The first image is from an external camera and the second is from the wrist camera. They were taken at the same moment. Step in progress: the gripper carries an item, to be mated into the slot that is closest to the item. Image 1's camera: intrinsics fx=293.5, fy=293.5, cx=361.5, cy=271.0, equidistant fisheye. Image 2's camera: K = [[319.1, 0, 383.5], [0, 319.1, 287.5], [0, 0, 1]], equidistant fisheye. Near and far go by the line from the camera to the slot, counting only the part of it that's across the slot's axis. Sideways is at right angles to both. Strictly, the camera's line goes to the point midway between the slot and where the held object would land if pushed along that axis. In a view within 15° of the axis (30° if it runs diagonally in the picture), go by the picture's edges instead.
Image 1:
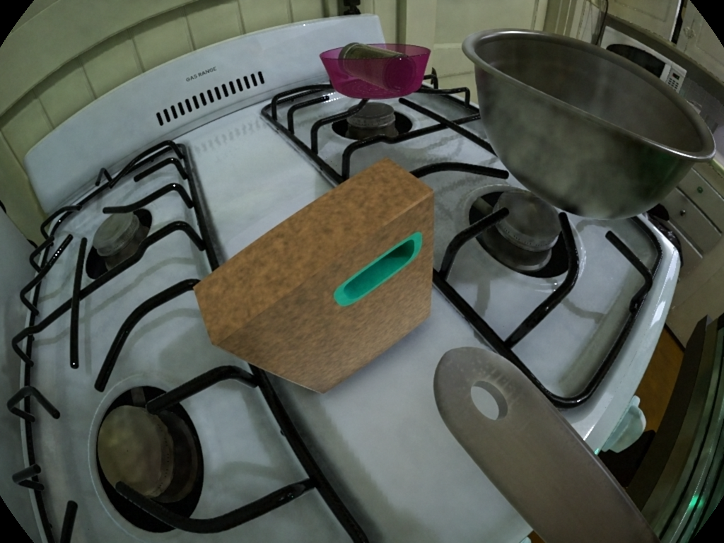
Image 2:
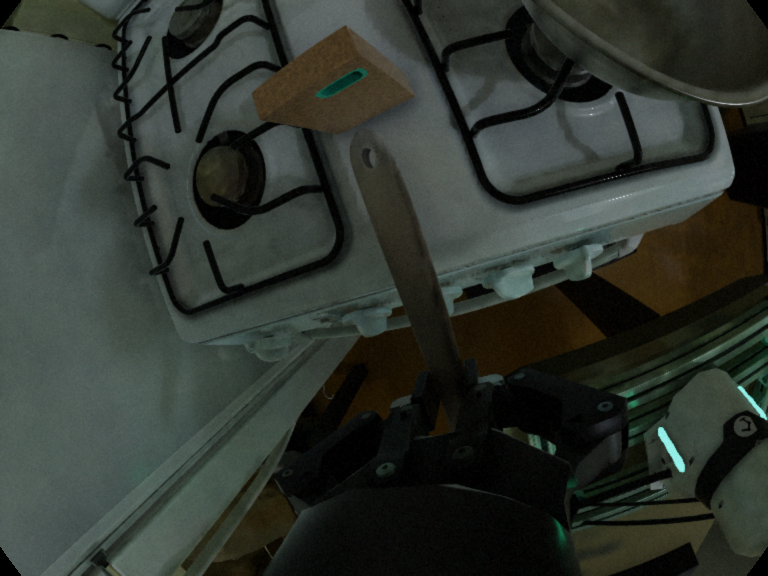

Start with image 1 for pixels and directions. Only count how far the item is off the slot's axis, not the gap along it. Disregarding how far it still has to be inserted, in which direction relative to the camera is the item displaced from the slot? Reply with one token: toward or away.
away
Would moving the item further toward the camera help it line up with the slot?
Yes
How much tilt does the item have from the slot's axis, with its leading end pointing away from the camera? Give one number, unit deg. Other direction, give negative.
1
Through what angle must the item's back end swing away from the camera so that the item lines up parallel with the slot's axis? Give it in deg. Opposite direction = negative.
1
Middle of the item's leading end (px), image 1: [444, 355]
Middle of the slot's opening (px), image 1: [381, 270]
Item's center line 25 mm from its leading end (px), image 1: [507, 427]
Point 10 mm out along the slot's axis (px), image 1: [403, 295]
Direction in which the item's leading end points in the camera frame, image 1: [-0.56, -0.64, 0.53]
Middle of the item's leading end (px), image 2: [361, 131]
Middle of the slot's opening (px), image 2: [341, 83]
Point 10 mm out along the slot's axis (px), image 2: [347, 98]
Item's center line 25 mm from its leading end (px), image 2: [377, 173]
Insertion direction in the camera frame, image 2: [-0.34, -0.93, -0.16]
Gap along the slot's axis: 2.9 cm
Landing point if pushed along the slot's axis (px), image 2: [344, 87]
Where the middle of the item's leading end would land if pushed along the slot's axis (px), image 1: [379, 281]
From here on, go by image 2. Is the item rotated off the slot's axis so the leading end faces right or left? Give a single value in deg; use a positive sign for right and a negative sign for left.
0
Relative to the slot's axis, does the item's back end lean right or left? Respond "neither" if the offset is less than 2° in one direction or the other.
neither
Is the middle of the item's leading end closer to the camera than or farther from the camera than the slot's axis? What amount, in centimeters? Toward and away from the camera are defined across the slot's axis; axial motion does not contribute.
0.5 cm farther
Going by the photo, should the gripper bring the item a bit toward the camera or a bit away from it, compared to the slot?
A bit toward the camera, 5 mm.
